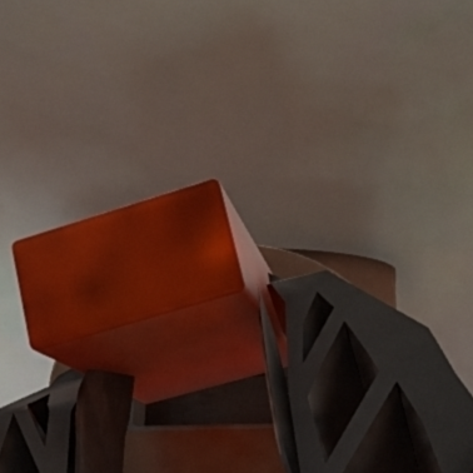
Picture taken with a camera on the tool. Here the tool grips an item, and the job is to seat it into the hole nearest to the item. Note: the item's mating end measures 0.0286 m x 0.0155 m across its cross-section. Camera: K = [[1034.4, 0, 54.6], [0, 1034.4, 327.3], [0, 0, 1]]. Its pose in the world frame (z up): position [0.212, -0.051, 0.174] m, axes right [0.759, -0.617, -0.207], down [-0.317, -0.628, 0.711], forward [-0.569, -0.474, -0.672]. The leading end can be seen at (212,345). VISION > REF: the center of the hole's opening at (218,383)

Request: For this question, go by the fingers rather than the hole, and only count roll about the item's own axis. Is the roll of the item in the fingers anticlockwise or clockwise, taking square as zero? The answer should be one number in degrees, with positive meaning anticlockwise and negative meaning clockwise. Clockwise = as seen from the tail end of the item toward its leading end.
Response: 2.6
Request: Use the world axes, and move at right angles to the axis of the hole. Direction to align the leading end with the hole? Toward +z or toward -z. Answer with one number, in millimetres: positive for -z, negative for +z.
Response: -6
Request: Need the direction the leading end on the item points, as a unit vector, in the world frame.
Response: [-0.34, -0.76, -0.55]
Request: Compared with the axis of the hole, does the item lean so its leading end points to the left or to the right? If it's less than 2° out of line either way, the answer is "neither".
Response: right
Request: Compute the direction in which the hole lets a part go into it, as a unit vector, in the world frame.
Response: [-0.46, -0.86, -0.21]
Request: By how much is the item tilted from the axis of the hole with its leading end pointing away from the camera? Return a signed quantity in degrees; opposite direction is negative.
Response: 19.6
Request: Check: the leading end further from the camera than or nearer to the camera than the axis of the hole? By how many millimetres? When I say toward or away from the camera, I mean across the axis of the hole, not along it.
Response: further, 6 mm
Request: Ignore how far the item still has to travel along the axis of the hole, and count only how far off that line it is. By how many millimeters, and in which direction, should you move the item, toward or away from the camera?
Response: 6 mm toward the camera
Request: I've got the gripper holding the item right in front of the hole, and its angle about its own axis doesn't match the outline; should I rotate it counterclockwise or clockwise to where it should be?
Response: Rotate it 12.0° clockwise.
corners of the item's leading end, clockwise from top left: (128,325), (280,284), (301,366), (145,405)
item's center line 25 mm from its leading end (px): (182,315)
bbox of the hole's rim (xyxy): [132, 340, 306, 426]
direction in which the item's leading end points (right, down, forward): [0.33, 0.20, 0.92]
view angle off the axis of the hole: 30.0°
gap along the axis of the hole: 4 mm
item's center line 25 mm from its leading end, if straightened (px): (196,263)
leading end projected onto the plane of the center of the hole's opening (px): (214,355)
